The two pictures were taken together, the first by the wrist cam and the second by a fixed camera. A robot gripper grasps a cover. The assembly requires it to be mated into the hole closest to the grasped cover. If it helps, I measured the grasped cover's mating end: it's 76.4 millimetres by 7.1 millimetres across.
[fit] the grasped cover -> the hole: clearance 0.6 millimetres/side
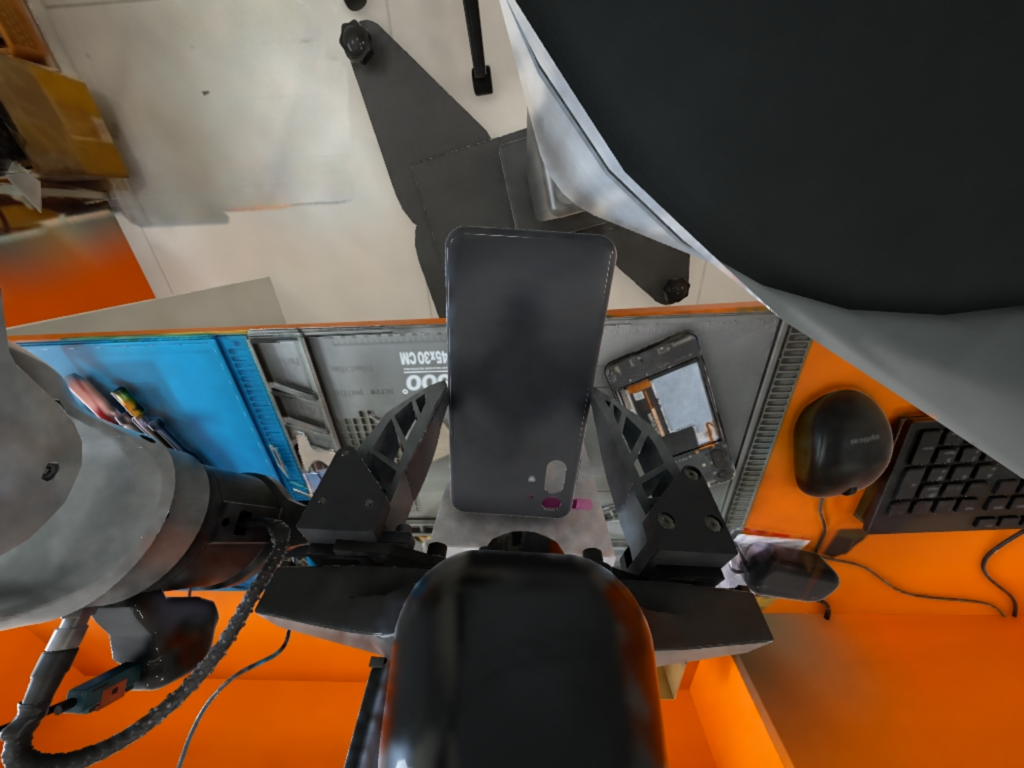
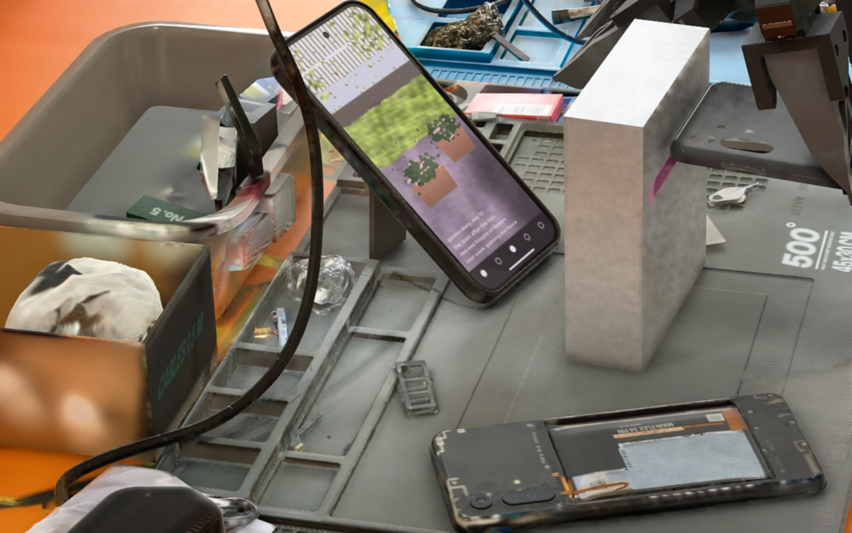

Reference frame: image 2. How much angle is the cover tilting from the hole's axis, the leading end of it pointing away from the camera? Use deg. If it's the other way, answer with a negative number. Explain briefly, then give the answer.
If it were straight, the cover would be seen about 76° from end-on
It's seen about 77° from end-on
Its tail end leans 77 - 76 = 1° away from the camera, so its leading end points toward the camera
Answer: -1
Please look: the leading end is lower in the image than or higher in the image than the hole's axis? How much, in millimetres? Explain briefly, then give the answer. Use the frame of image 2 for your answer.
Leading end at [687, 117], hole at [677, 151]
Gap along the axis ≈ 2.4 mm
Pushed straight in, it lands at [682, 117]
Its miss has a component of 34.8 px up in the image
Scale that way ≈ 2.16 px/mm
Offset = 34.8 / 2.16 = 16.1 mm
Answer: Higher, 16.1 mm
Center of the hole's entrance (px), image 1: [522, 500]
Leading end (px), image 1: [510, 513]
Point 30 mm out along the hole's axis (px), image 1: [525, 465]
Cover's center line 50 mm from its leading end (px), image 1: [515, 448]
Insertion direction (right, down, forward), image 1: [-0.06, 0.90, 0.44]
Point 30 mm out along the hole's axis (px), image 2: [740, 160]
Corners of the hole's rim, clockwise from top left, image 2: [700, 108], [700, 123], [653, 197], [654, 180]
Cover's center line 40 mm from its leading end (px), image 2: [771, 131]
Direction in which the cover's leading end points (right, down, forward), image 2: [-0.93, -0.17, 0.31]
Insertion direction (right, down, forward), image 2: [-0.93, -0.15, 0.32]
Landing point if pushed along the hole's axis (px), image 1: [510, 516]
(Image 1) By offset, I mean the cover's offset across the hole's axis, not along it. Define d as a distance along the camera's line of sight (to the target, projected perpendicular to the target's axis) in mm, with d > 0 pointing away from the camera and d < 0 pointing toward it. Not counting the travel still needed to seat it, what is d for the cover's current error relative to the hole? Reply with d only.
-14.5
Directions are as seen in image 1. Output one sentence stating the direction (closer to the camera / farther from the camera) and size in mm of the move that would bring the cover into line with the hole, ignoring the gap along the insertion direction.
Move it 14.5 mm farther from the camera.
